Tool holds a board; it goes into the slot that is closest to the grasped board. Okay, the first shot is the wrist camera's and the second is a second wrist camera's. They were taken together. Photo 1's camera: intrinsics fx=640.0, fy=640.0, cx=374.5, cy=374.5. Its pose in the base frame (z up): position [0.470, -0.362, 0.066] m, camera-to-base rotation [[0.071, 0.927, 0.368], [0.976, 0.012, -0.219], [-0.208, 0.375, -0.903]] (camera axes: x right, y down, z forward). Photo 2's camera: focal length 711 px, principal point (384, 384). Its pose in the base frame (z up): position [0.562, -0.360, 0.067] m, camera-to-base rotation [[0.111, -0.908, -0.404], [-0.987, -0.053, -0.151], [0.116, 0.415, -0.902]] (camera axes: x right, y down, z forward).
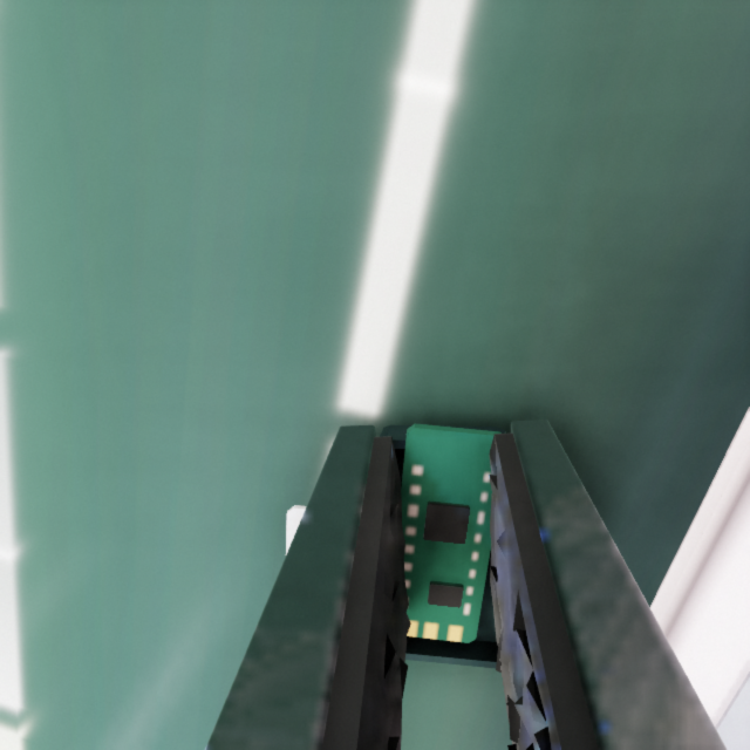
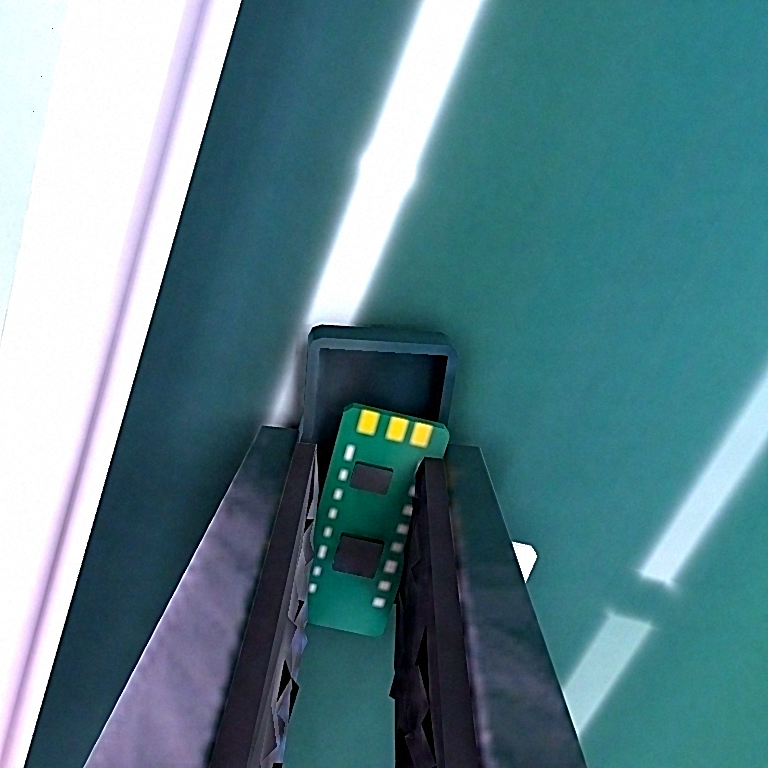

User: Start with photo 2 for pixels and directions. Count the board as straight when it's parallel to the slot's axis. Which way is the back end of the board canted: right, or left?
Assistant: It's canted left.
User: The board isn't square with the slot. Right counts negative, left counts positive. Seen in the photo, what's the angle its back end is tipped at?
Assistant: 8°
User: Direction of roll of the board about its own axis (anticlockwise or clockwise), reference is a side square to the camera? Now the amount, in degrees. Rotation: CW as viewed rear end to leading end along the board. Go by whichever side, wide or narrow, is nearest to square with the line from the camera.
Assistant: clockwise, 10 deg
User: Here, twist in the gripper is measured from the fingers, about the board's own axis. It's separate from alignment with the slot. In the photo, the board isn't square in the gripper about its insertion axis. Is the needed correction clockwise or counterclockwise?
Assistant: Counterclockwise
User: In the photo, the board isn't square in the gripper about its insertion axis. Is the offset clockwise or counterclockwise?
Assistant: Clockwise
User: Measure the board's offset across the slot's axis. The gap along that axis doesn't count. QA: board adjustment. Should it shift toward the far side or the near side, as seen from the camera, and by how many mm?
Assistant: Near side, 4.4 mm
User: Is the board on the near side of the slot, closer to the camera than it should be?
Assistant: No
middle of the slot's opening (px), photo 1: (444, 560)
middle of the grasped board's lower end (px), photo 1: (443, 536)
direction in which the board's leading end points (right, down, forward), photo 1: [0.08, -0.35, 0.93]
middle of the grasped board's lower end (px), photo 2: (365, 524)
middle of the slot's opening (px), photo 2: (369, 483)
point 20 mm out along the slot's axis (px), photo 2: (392, 613)
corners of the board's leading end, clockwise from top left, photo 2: (345, 400), (451, 425), (381, 630), (290, 611)
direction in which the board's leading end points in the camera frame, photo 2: [0.02, -0.42, 0.91]
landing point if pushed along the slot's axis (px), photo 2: (364, 517)
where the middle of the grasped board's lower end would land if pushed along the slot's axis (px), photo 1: (444, 529)
